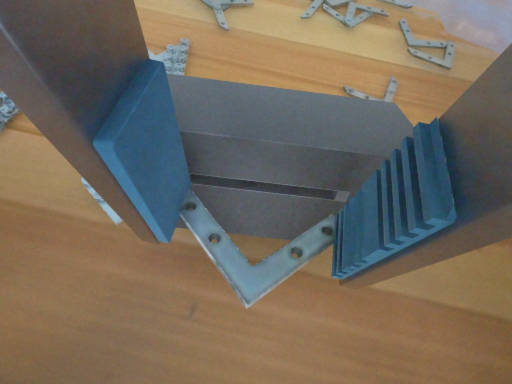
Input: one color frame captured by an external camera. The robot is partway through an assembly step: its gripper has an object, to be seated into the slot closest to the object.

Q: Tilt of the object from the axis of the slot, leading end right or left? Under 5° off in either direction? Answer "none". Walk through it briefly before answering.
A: Leading end at (261, 202)
30 mm back along its center line: (249, 287)
If it were straight, that would be at (256, 285)
The difference has a component of 6.9 px left
At about 3.89 px/mm, that's 6.9 / 3.89 = 1.8 mm
Its rear end leans asin(1.8 / 30) = 3° that way, so its leading end points right
=> none

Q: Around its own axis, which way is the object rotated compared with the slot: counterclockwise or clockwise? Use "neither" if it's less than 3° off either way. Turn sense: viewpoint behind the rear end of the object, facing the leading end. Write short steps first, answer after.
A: Across its leading end, its midline runs from (187, 189) to (334, 216)
Matched to the slot, that would run from (187, 191) to (335, 214)
So it's rolled about 2° clockwise
=> neither

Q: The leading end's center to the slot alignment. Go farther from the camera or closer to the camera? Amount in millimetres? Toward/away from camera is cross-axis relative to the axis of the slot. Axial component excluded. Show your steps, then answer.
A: Leading end at (261, 202), slot at (262, 187)
Gap along the axis ≈ 7.9 mm
Pushed straight in, it lands at (262, 187)
Its miss has a component of 0.4 px farther from the camera
Scale that way ≈ 2.09 px/mm
Offset = 0.4 / 2.09 = 0.2 mm
=> closer, 0.2 mm

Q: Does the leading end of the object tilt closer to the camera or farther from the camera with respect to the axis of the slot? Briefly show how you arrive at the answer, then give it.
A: If it were straight, the object would be seen about 45° from end-on
It's seen about 48° from end-on
Its rear end leans 48 - 45 = 3° farther from the camera, so its leading end points closer to the camera
=> closer
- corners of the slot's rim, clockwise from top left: (187, 173), (338, 191), (334, 199), (188, 183)
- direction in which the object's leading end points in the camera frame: [0.11, -0.71, 0.70]
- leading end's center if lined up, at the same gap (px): (261, 202)
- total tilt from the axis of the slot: 5°
